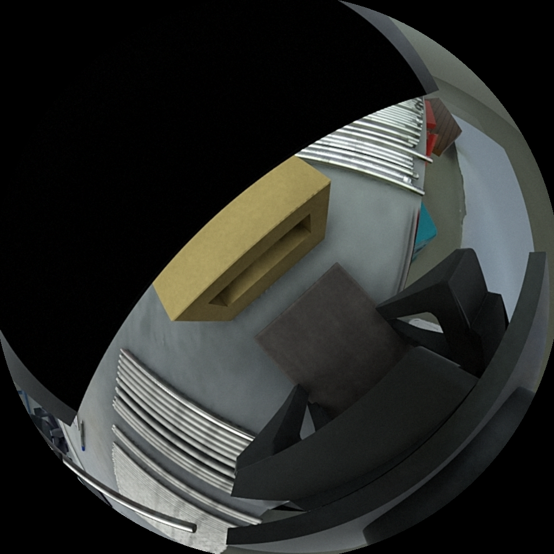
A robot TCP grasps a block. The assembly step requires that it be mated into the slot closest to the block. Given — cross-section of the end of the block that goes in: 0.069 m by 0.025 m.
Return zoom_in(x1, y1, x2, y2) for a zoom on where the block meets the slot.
zoom_in(150, 120, 470, 440)
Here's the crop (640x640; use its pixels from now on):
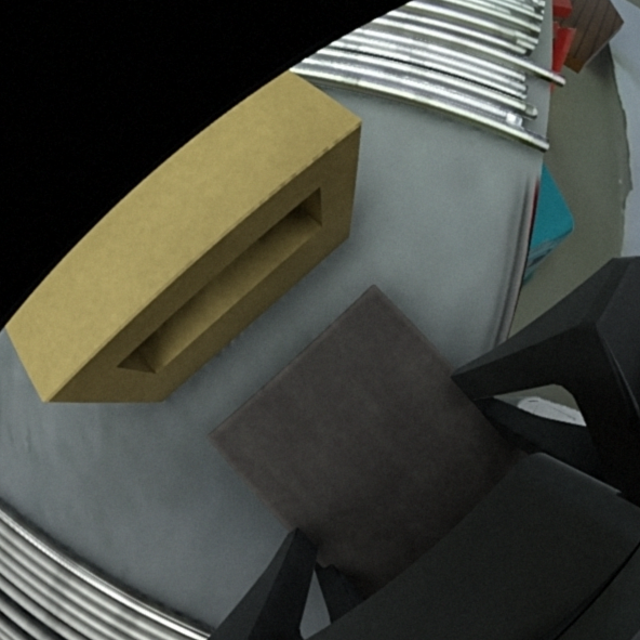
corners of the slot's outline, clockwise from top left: [115, 367], [320, 186], [322, 227], [156, 373]
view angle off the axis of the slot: 69°
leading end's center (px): [293, 364]
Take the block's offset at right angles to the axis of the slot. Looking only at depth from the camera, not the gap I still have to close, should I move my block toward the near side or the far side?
Toward the near side.
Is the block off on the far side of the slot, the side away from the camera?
Yes
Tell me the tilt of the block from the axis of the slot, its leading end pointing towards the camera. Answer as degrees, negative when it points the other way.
-1
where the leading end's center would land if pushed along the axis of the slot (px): [245, 309]
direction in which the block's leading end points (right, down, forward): [-0.65, -0.71, 0.28]
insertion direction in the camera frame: [-0.64, -0.72, 0.27]
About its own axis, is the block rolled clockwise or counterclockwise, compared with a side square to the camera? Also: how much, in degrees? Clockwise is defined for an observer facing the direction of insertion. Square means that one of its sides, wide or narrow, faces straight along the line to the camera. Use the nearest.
0°
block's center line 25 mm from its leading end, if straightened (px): [344, 422]
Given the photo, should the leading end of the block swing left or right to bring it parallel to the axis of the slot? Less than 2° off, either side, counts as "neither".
neither
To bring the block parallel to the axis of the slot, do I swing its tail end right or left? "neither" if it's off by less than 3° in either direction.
neither
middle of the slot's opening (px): [228, 289]
